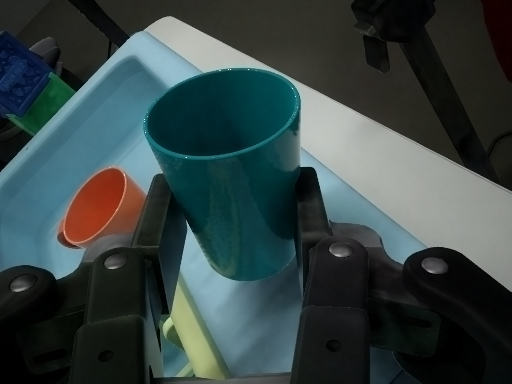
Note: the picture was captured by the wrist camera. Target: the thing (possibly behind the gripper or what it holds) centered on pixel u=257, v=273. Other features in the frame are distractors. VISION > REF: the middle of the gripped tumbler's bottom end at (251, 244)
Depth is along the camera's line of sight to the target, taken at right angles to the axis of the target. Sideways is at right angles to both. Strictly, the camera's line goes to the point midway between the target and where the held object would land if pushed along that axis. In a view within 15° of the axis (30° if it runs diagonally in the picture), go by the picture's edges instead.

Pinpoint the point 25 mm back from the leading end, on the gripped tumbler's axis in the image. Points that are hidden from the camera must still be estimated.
(239, 188)
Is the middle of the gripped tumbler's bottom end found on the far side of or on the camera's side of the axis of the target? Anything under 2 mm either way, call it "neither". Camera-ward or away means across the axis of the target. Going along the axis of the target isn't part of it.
camera's side
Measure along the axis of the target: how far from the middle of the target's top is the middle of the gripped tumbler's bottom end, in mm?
14.6 mm
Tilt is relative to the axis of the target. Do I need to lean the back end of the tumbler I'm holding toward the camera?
No.
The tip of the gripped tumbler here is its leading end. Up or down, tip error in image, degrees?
Down 24°
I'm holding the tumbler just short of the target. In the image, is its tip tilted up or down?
Down
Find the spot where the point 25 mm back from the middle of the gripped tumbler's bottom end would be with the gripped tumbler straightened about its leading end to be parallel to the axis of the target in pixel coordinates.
(203, 204)
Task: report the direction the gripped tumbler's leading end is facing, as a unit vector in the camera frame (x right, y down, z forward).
[0.14, 0.73, 0.67]
